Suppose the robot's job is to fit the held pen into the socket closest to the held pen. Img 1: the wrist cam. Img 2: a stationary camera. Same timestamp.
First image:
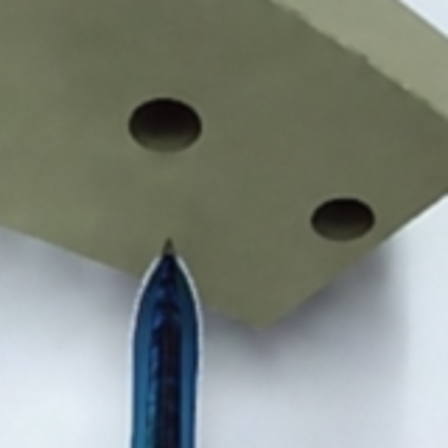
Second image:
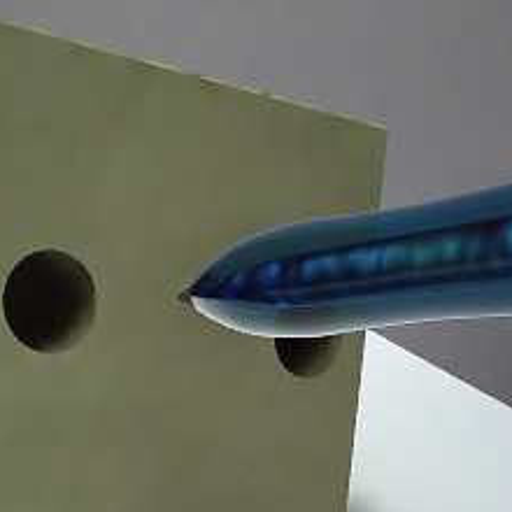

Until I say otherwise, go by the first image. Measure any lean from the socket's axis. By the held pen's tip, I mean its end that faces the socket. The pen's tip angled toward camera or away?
away
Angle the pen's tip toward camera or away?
toward
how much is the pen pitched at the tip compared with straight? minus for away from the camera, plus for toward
-4°
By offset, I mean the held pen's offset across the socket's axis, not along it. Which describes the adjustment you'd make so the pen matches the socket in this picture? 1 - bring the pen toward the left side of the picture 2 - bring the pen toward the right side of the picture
1
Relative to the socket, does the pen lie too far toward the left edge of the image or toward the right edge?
It lies too far toward the right edge.
